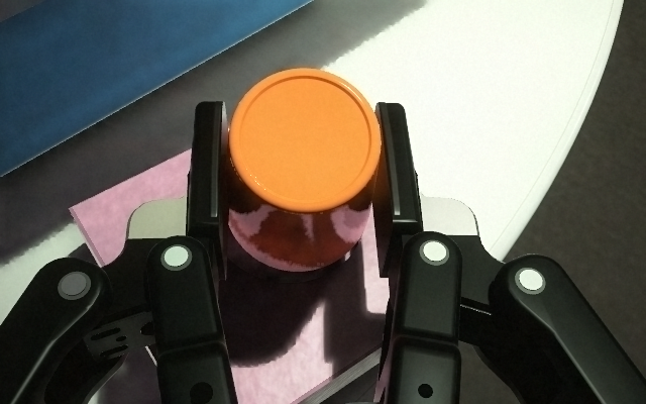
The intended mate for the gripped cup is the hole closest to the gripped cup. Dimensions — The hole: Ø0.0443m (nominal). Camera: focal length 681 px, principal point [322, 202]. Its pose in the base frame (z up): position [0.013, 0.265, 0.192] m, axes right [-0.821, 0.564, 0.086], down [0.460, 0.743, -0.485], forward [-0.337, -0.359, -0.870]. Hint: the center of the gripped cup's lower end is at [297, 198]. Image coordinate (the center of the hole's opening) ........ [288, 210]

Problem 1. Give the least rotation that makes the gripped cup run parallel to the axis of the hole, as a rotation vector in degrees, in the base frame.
[13, -10, 0]
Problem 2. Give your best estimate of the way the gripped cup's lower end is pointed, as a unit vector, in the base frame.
[-0.17, -0.22, -0.96]
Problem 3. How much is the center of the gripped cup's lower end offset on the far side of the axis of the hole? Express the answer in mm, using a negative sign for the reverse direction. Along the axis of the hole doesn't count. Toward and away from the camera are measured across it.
-0.1
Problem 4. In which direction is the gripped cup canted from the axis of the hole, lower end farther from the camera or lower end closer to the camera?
Farther
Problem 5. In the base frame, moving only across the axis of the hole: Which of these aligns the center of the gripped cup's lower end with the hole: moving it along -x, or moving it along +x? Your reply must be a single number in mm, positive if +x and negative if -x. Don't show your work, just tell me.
+1.8
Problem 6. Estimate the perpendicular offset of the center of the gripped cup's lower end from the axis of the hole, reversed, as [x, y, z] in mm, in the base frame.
[1.8, -1.5, 0.0]
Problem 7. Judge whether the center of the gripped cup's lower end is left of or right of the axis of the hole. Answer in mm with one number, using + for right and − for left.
+2.3
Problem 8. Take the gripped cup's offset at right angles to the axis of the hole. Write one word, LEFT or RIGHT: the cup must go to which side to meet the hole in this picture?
LEFT
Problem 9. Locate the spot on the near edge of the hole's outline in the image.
[280, 282]
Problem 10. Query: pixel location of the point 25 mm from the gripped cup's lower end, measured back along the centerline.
[300, 174]
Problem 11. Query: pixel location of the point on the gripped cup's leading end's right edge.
[370, 205]
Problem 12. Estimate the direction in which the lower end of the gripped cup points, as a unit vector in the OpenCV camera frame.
[-0.07, 0.22, 0.97]
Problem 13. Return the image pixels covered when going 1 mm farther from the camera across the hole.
3.1
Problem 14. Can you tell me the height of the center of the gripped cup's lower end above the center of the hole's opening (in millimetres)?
7.5
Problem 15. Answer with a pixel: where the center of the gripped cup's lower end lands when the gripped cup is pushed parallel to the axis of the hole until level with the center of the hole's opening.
[296, 211]
